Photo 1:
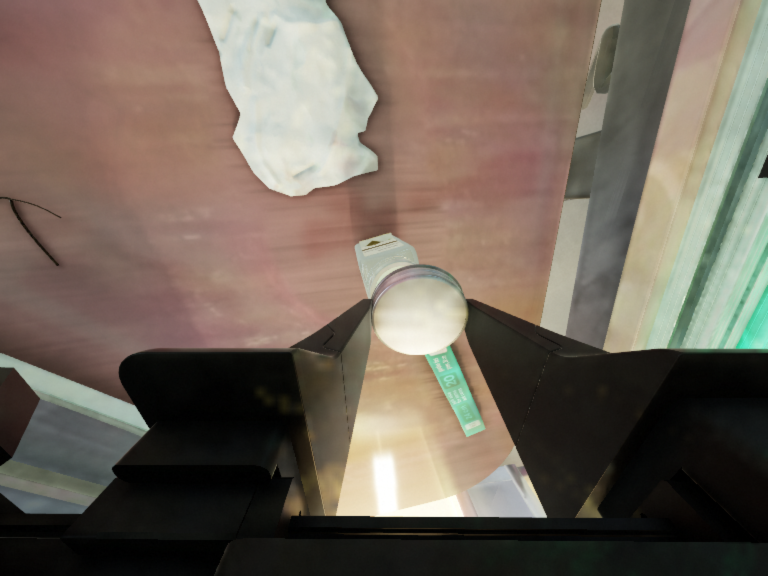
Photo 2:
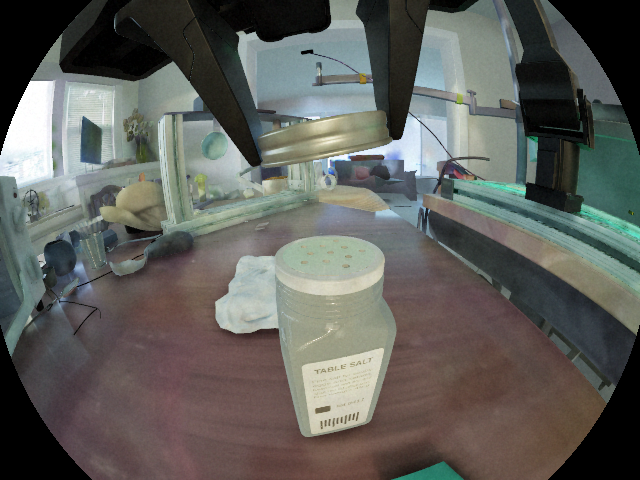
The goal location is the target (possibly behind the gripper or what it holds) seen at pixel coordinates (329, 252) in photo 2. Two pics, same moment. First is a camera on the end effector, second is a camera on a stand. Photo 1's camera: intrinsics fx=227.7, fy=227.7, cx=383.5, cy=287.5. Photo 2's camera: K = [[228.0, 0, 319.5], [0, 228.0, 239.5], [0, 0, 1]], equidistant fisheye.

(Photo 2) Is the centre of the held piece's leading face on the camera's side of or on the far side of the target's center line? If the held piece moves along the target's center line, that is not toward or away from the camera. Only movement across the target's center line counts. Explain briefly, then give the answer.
Photo 2: leading end at x=326, y=150, target at x=329, y=252
Photo 1: leading end at x=416, y=307, target at x=400, y=291
Let g be the gap along the axis, d the offset away from photo 2's camera, and s the offset to the right in photo 2
s ≈ -0.3 mm
In photo 2 it looks 34.1 mm out along the axis: 0.92 g + 0.4 d = 34.1
In photo 1 it looks 10.5 mm out along the axis: 0.42 g - 0.77 d + 0.49 s = 10.5
Solving: g = 34.8 mm, d = 5.2 mm
So: Far side
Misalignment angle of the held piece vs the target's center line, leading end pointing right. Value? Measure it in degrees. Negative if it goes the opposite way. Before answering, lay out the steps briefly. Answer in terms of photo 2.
Leading end at x=326, y=150
10 mm back along its center line: x=320, y=122
If it were straight, that would be at x=325, y=122
The difference has a component of 5.4 px left
At about 3.01 px/mm, that's 5.4 / 3.01 = 1.8 mm
Its back end leans asin(1.8 / 10) = 10° that way, so its leading end points right
So: 10
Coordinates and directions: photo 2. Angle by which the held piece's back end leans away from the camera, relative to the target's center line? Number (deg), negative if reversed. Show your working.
If it were straight, the held piece would be seen about 92° from end-on
It's seen about 84° from end-on
Its back end leans 92 - 84 = 8° towards the camera, so its leading end points away from the camera
So: -8
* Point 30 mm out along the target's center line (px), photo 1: x=414, y=311
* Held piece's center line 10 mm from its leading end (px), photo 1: x=419, y=319
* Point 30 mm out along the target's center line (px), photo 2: x=327, y=165
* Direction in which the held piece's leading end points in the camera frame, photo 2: [0.21, 0.86, 0.46]
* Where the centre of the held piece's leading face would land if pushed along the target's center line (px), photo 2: x=328, y=247
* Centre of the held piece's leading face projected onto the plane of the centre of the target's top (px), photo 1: x=400, y=283
